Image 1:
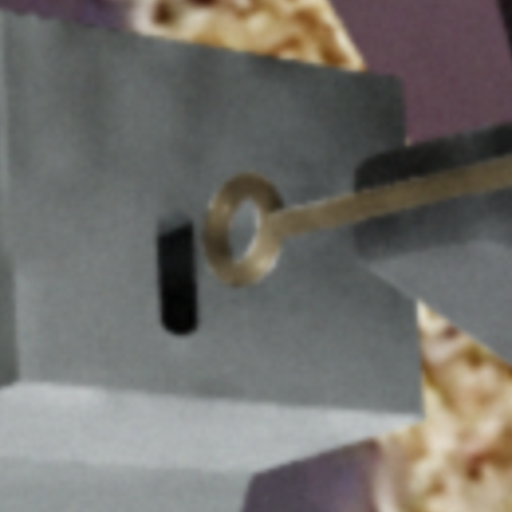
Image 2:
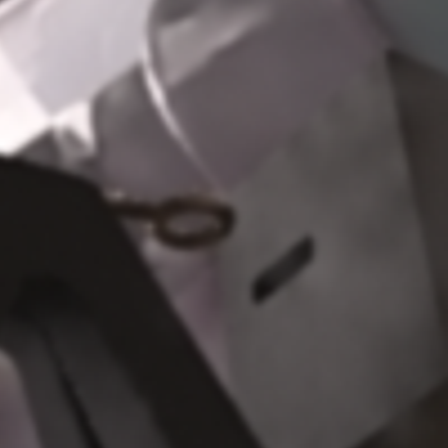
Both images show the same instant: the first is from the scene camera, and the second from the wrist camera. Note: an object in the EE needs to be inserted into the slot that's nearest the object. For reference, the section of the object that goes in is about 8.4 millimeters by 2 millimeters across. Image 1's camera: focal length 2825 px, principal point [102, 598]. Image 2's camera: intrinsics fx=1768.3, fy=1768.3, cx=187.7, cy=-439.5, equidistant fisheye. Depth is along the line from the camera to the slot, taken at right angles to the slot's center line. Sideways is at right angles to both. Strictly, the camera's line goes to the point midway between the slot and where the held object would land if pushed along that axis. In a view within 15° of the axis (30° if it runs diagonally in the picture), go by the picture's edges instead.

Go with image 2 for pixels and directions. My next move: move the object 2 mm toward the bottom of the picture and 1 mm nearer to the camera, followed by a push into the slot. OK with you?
Not yet. Tilt the object's tail end 8.0 deg toward the top of the picture and 3.4 deg nearer to the camera, pivoting on its leading end. Then make that move, and guide it straight in.
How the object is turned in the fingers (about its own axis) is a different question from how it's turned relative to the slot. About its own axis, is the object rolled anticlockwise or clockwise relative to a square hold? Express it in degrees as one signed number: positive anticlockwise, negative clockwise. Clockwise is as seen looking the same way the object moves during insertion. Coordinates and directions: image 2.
-0.5
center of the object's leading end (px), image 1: [207, 235]
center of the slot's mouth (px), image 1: [176, 271]
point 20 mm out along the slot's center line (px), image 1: [338, 202]
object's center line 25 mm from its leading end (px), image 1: [441, 195]
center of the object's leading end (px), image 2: [231, 230]
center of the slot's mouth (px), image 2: [283, 270]
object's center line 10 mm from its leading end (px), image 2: [135, 209]
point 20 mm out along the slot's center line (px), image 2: [106, 203]
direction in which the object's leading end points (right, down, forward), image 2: [0.88, 0.34, 0.33]
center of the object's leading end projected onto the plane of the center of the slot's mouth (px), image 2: [287, 251]
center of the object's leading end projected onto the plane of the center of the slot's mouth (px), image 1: [157, 257]
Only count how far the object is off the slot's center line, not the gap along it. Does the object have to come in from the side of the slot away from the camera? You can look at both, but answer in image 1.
No
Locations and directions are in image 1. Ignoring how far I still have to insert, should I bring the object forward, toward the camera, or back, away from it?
I should bring it back.
